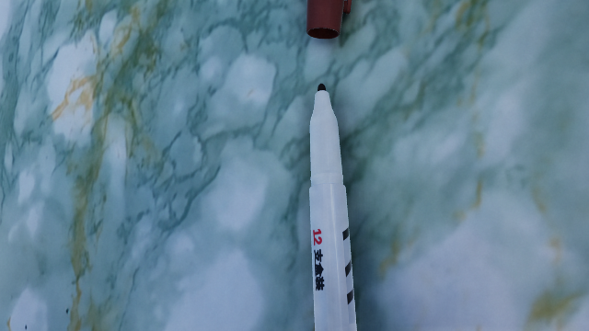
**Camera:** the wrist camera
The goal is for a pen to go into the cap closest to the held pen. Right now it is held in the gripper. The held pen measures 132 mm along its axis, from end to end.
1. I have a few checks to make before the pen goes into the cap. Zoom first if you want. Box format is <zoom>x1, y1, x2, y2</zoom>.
<zoom>230, 10, 450, 230</zoom>
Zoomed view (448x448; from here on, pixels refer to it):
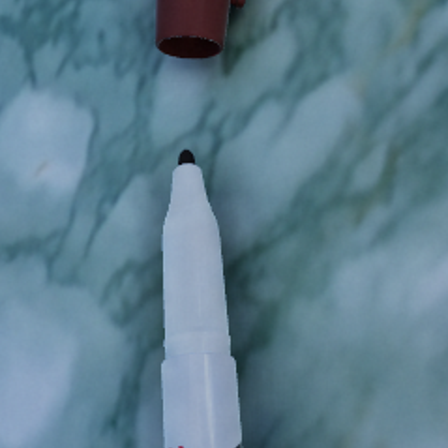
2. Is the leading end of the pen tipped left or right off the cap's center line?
left
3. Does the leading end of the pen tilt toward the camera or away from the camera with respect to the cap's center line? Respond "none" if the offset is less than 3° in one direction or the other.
away
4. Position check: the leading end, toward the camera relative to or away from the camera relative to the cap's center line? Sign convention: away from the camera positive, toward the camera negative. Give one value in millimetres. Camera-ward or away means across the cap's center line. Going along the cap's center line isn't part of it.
-2.8
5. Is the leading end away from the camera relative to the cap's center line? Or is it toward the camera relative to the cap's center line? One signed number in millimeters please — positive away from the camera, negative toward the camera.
-2.8
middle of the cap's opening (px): (189, 47)
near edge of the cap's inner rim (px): (190, 36)
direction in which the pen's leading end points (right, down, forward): [-0.03, -0.95, 0.32]
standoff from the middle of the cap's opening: 16.2 mm
